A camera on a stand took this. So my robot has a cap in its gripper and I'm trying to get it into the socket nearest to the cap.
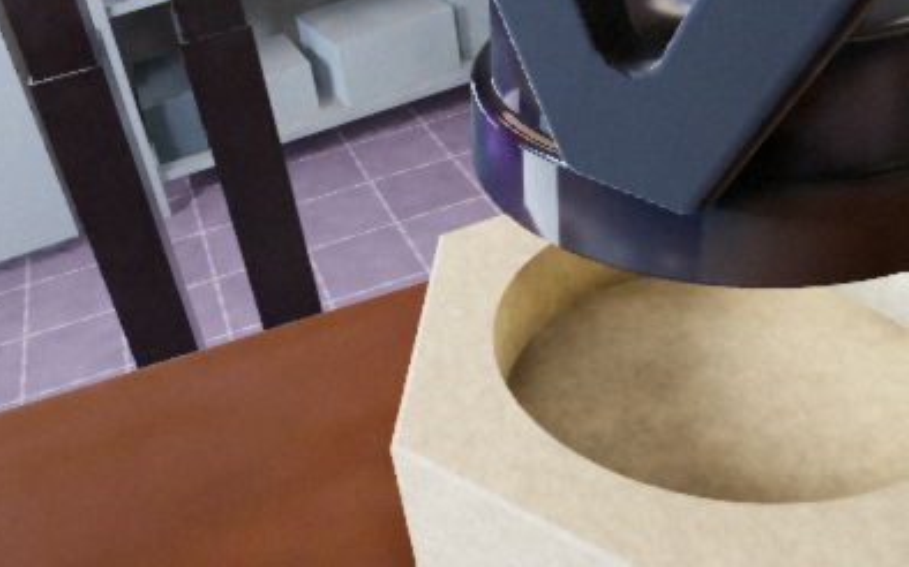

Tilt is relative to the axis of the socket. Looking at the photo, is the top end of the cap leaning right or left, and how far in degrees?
Right, 3°
